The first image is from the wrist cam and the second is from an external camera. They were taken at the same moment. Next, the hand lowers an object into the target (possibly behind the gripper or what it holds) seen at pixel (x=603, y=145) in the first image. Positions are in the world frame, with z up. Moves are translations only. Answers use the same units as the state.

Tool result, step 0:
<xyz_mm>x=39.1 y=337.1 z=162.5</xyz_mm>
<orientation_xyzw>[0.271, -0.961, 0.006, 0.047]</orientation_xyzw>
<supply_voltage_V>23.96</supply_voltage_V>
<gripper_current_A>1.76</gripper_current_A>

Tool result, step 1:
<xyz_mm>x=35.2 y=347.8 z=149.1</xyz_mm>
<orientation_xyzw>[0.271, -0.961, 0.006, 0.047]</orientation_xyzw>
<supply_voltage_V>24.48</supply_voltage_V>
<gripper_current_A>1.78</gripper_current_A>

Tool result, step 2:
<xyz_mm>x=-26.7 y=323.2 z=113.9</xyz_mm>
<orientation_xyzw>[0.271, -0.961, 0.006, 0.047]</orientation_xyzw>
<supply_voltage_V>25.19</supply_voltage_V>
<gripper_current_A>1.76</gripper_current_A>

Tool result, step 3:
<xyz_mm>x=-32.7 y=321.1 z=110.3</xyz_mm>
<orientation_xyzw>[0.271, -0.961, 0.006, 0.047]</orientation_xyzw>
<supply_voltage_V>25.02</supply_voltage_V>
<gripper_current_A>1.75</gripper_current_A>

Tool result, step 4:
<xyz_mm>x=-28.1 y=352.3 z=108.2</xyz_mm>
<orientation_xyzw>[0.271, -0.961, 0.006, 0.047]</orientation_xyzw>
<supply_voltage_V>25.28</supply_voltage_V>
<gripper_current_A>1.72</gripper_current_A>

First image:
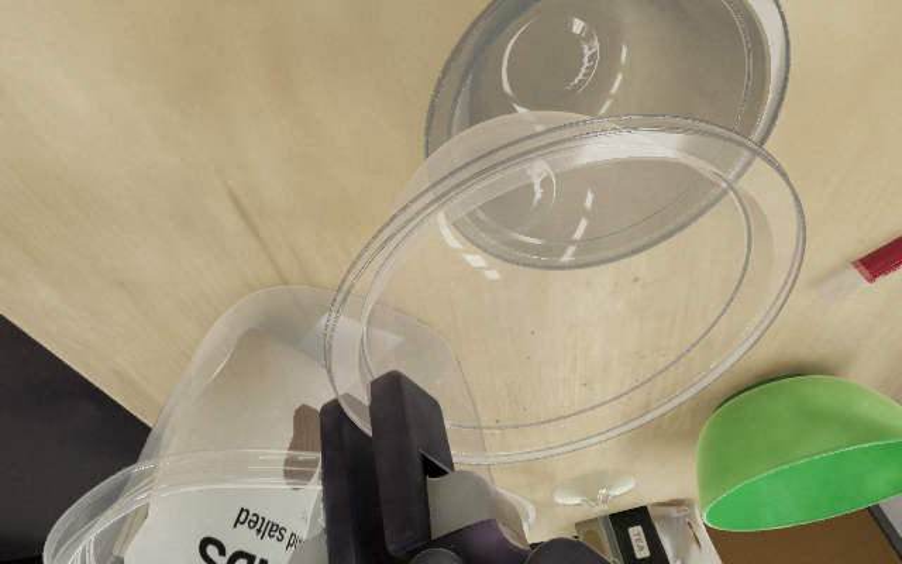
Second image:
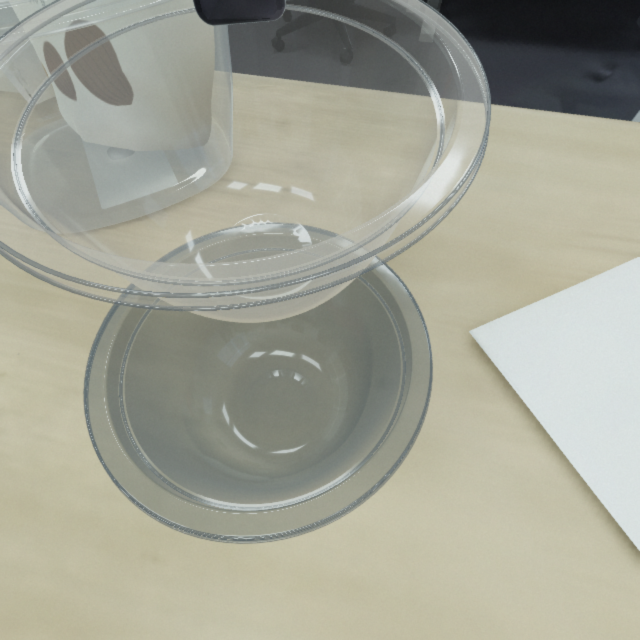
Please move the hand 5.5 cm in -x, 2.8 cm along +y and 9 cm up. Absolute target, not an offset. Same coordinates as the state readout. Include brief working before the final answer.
Now at x=-28.1 y=352.3 z=108.2
Move by x=-55.0 y=28.0 z=90.0
x: -28.1 - 55.0 = -83.1
y: 352.3 + 28.0 = 380.3
z: 108.2 + 90.0 = 198.2
=> x=-83.1 y=380.3 z=198.2
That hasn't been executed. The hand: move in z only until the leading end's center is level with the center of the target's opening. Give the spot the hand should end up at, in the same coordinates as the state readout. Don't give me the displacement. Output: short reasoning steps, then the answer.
Now at x=-28.1 y=352.3 z=108.2
Move by x=0.0 y=0.0 z=-4.2
x: -28.1 + 0.0 = -28.1
y: 352.3 + 0.0 = 352.3
z: 108.2 - 4.2 = 104.0
=> x=-28.1 y=352.3 z=104.0
